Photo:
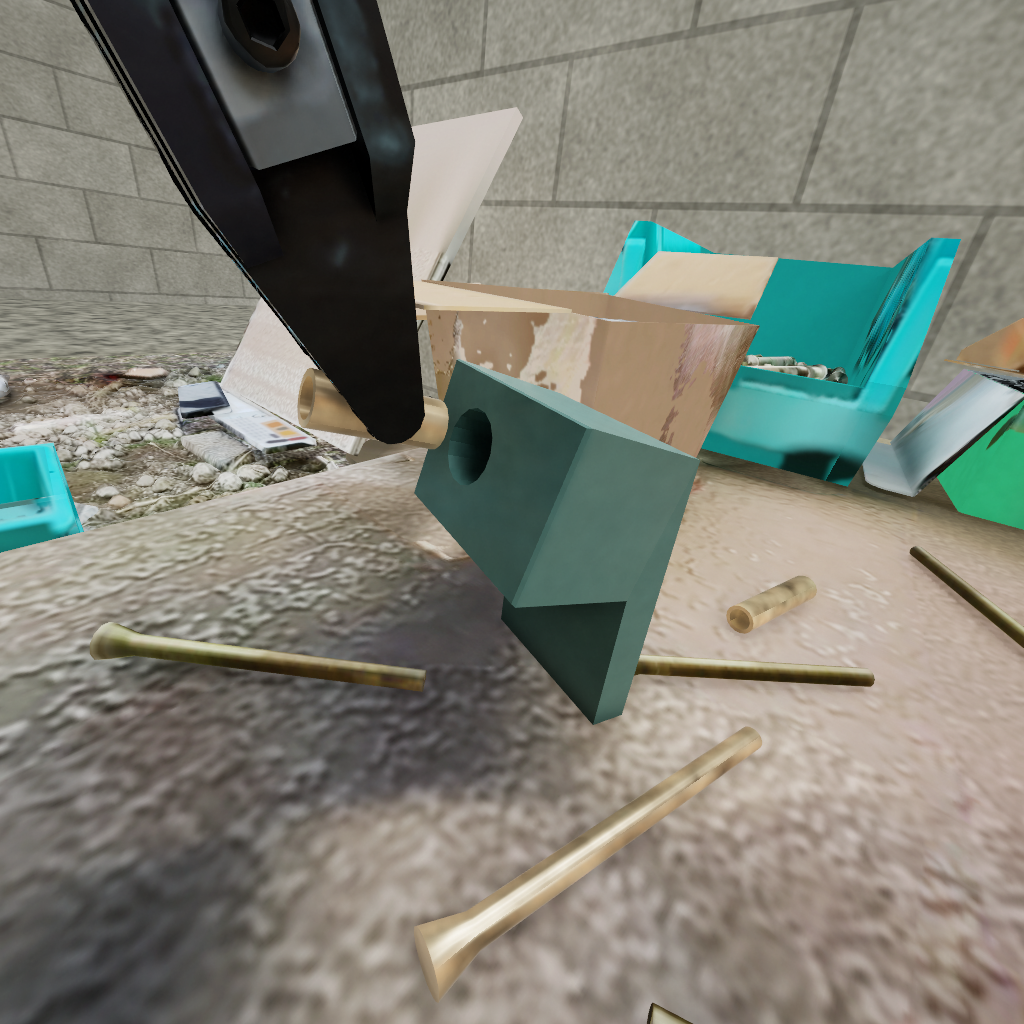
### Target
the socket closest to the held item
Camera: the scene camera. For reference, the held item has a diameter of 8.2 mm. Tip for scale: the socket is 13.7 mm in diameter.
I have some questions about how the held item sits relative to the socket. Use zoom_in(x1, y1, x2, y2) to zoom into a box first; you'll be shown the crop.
zoom_in(270, 290, 580, 600)
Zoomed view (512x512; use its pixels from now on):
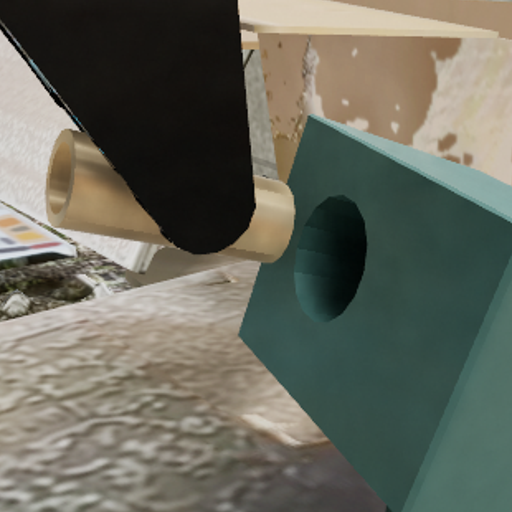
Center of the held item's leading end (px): (272, 222)
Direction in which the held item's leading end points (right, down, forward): [0.77, 0.06, 0.64]
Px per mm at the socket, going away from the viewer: 5.0
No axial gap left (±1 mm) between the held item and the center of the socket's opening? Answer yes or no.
No
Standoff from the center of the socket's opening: 7.5 mm
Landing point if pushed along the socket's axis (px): (333, 236)
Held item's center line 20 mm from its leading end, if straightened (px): (68, 175)
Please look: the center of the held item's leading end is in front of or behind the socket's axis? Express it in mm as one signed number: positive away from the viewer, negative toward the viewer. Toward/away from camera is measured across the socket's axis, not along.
-0.2
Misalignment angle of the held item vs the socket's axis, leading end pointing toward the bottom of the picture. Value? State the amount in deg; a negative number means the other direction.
-1
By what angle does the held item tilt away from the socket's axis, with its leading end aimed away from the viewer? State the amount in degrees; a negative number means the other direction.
1
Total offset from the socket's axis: 2.5 mm
